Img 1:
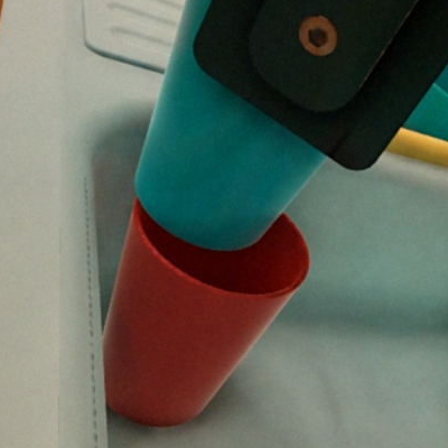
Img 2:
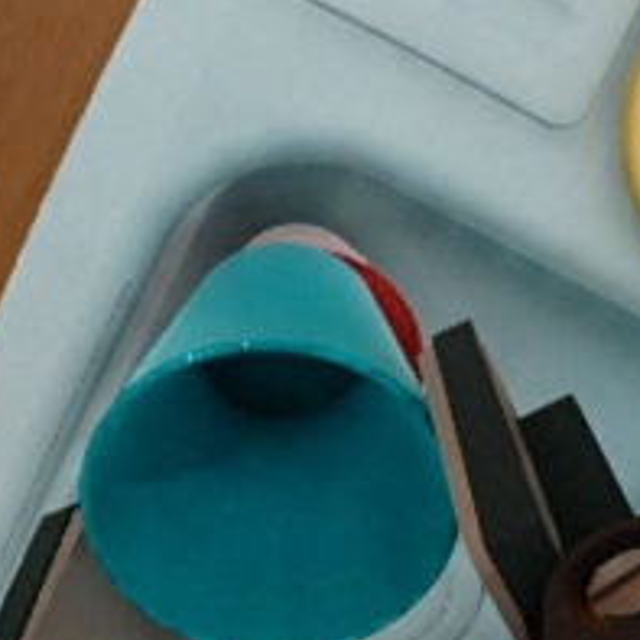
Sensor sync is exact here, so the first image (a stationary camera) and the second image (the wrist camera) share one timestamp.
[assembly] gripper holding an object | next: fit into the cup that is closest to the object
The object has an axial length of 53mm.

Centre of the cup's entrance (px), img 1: x=227, y=230
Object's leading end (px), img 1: x=203, y=199
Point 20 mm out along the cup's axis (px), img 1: x=261, y=160
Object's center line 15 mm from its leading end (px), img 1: x=230, y=149
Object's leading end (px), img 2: x=283, y=333
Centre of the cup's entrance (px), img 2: x=300, y=369
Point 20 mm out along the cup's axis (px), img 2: x=302, y=414
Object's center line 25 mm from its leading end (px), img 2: x=278, y=402
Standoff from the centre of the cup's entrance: 3.5 mm
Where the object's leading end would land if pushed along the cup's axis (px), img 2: x=283, y=327
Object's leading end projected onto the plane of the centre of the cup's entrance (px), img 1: x=198, y=210
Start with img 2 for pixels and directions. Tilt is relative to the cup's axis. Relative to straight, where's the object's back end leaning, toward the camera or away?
It's leaning away from the camera.
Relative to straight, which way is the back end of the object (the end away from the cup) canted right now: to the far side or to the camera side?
Far side
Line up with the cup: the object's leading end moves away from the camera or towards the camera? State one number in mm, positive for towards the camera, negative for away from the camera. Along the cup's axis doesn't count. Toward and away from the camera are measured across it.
-7.5
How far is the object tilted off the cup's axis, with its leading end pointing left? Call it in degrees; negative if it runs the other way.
-2
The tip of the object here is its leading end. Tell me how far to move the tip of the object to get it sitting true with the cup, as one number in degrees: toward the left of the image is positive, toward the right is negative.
2°
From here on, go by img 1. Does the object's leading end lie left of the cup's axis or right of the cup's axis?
Left
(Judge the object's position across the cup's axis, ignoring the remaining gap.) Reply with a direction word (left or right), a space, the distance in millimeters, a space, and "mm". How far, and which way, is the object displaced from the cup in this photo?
left 7.6 mm
